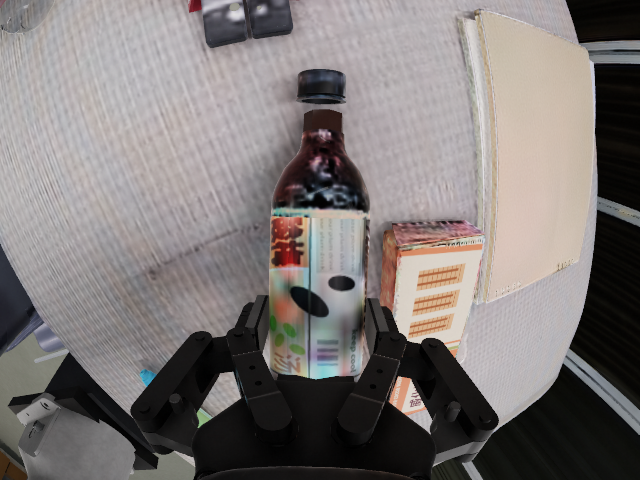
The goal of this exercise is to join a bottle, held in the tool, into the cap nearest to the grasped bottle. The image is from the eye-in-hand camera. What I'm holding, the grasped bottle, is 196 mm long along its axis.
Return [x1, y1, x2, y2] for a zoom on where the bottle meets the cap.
[220, 70, 410, 260]
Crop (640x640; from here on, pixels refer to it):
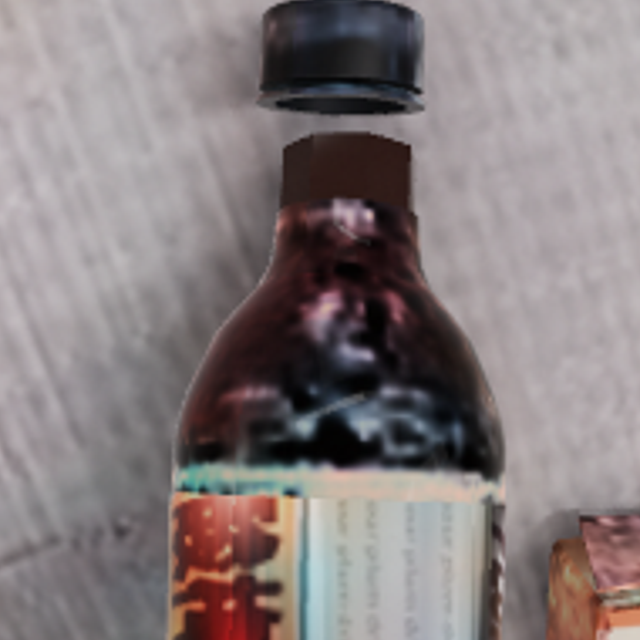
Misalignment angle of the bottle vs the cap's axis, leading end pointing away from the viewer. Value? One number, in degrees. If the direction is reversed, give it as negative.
14
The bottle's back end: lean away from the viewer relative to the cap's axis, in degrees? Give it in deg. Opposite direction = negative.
-14
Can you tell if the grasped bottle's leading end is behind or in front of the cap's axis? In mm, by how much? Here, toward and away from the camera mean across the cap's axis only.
Unclear from this view: somewhere between 2.0 mm in front and 17.0 mm behind. I'd look again from closer, or from another side.
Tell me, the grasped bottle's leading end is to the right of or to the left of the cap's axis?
Right
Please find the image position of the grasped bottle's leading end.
(350, 154)
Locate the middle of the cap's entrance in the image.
(340, 105)
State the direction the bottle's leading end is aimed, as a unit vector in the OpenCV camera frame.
[0.03, -1.00, -0.09]
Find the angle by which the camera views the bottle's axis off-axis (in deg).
70
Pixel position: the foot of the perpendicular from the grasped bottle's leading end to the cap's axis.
(339, 152)
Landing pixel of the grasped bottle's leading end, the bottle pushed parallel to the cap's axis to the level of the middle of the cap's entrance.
(352, 108)
